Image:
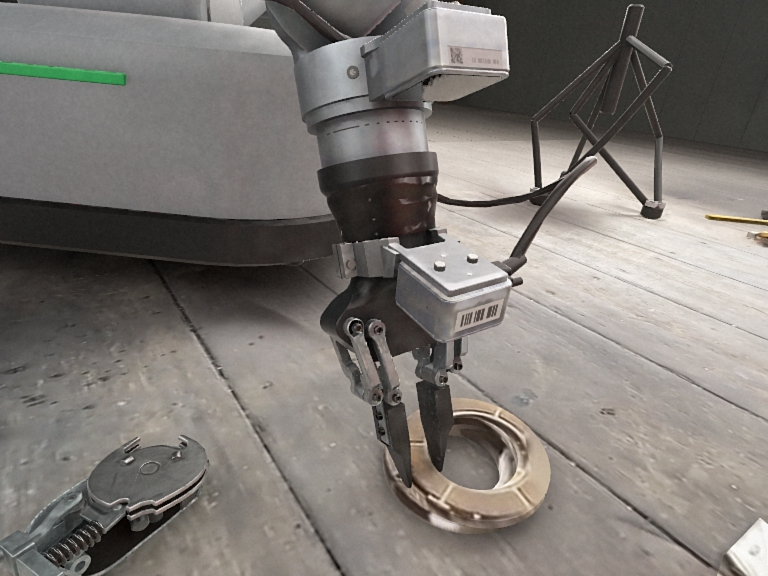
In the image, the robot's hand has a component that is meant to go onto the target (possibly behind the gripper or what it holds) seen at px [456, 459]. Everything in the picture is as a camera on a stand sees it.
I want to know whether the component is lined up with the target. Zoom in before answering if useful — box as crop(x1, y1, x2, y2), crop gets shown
crop(330, 236, 670, 576)
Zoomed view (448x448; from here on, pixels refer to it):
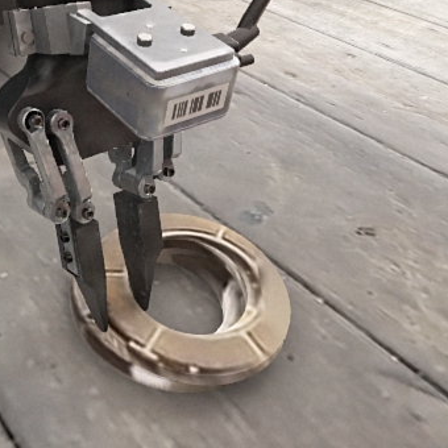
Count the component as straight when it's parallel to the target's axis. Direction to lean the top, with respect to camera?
Away from the camera.
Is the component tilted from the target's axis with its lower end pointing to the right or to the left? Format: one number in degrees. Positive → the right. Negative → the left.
0
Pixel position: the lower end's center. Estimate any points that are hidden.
(185, 292)
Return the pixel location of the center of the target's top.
(167, 294)
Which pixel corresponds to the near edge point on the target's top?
(148, 376)
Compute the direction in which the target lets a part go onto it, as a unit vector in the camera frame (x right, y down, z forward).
[-0.08, 0.90, 0.43]
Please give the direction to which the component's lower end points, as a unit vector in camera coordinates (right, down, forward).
[-0.05, 0.87, 0.49]
